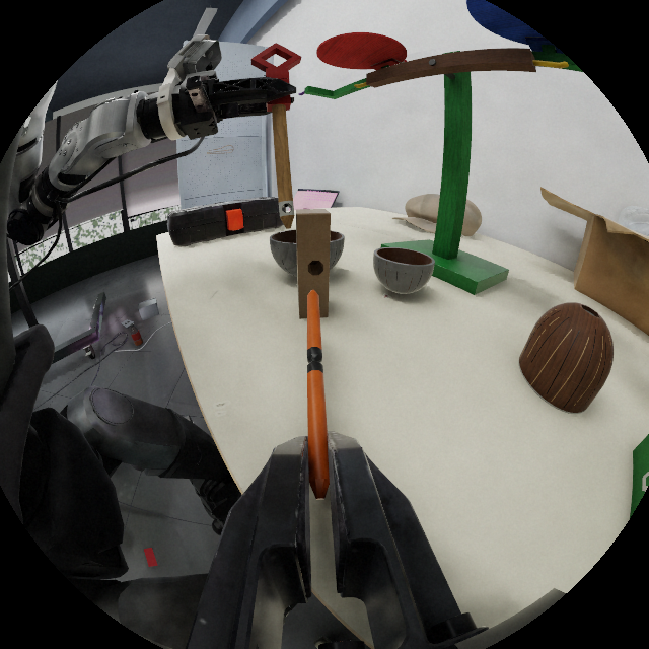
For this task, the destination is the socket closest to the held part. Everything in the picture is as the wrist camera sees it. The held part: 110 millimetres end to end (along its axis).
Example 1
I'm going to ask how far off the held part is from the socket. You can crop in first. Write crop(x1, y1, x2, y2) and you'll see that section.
crop(270, 240, 380, 350)
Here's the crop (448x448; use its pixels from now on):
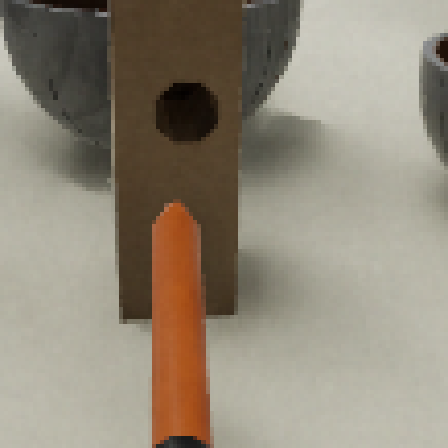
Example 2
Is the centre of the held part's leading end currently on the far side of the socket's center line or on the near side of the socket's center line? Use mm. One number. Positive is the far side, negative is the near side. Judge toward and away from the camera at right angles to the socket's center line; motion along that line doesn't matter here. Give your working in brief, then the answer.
Leading end at (175, 209), socket at (186, 113)
Gap along the axis ≈ 27.1 mm
Pushed straight in, it lands at (161, 142)
Its miss has a component of 23.0 px to the far side
Scale that way ≈ 5.59 px/mm
Offset = 23.0 / 5.59 = 4.1 mm
So: 4.1
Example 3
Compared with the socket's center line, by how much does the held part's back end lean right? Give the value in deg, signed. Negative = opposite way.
-6
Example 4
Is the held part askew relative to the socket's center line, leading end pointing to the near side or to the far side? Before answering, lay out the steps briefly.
Leading end at (175, 209)
30 mm back along its center line: (178, 344)
If it were straight, that would be at (196, 315)
The difference has a component of 26.3 px to the far side
At about 7.16 px/mm, that's 26.3 / 7.16 = 3.7 mm
Its back end leans asin(3.7 / 30) = 7° that way, so its leading end points to the near side
So: near side
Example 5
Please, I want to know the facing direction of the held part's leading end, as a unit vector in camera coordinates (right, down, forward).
[-0.05, -0.65, 0.76]
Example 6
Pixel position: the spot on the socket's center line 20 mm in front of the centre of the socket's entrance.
(199, 157)
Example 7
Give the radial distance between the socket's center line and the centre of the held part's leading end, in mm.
6.7 mm
